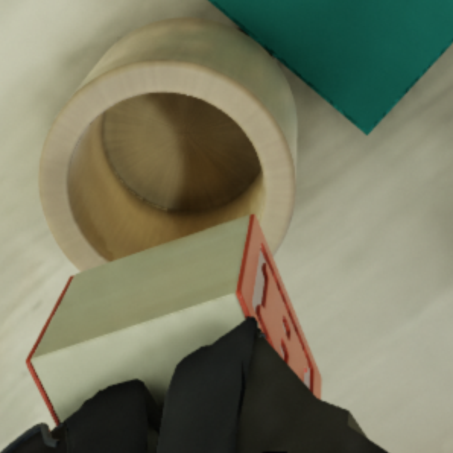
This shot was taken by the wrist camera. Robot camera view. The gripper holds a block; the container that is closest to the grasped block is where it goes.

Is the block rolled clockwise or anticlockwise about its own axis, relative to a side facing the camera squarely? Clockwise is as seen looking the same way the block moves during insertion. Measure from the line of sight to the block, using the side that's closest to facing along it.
Anticlockwise

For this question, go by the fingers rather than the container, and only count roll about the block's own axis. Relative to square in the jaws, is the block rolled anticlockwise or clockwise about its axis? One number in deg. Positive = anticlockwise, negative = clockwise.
-4

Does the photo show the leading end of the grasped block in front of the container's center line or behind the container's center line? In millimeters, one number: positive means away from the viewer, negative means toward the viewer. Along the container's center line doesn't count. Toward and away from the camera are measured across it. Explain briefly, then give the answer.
Leading end at [196, 326], container at [165, 189]
Gap along the axis ≈ 86.8 mm
Pushed straight in, it lands at [229, 165]
Its miss has a component of 40.5 px toward the viewer
Scale that way ≈ 4.28 px/mm
Offset = 40.5 / 4.28 = 9.5 mm
Final answer: -9.5

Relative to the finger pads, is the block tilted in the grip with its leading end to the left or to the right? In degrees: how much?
0°

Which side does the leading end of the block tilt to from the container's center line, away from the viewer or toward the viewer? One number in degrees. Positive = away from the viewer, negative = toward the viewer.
-2
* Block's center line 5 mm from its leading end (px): [193, 341]
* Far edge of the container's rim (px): [141, 277]
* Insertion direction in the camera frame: [0.08, -0.35, 0.93]
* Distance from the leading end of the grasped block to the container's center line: 15.5 mm
